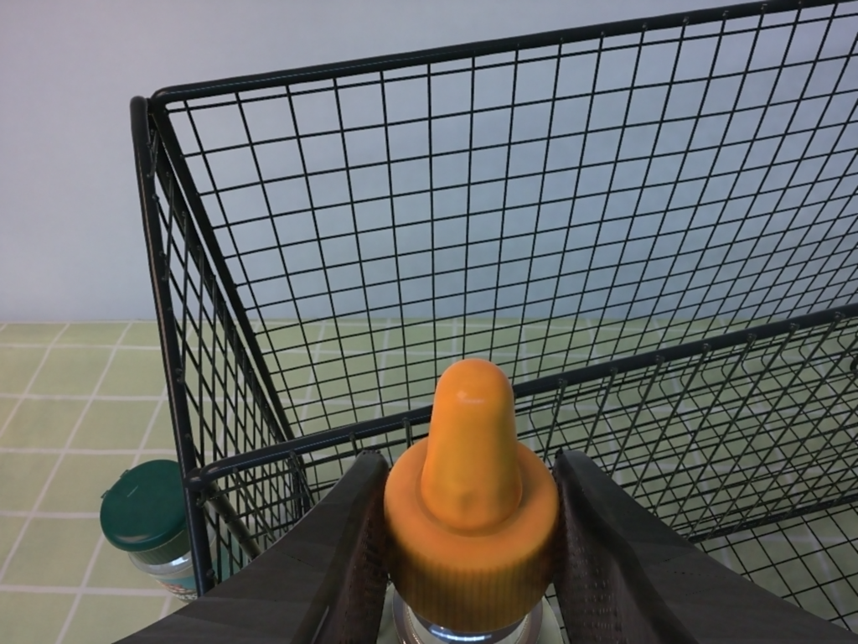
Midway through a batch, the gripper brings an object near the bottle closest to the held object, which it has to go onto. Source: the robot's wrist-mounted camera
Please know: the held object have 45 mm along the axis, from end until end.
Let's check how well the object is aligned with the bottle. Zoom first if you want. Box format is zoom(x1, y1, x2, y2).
zoom(250, 224, 670, 644)
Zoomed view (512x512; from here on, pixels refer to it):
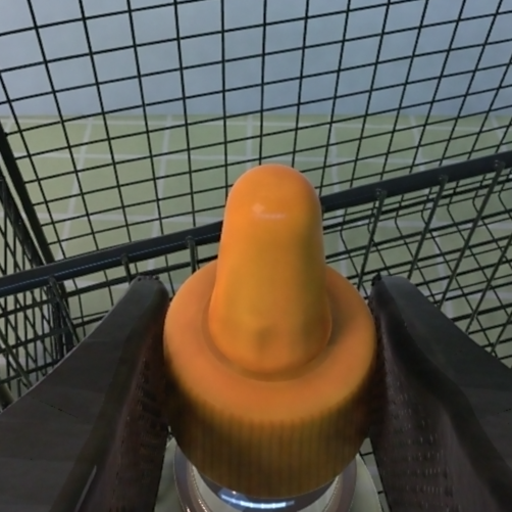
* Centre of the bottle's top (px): (265, 453)
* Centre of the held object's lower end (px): (267, 398)
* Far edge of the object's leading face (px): (272, 316)
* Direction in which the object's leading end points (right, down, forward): [0.02, 0.82, 0.58]
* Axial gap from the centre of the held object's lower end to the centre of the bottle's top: 18.6 mm
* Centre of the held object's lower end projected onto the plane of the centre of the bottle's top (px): (265, 436)
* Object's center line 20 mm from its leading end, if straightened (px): (270, 344)
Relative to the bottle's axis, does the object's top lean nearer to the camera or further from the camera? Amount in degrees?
13 degrees further
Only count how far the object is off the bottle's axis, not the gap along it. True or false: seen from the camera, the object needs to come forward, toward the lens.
True
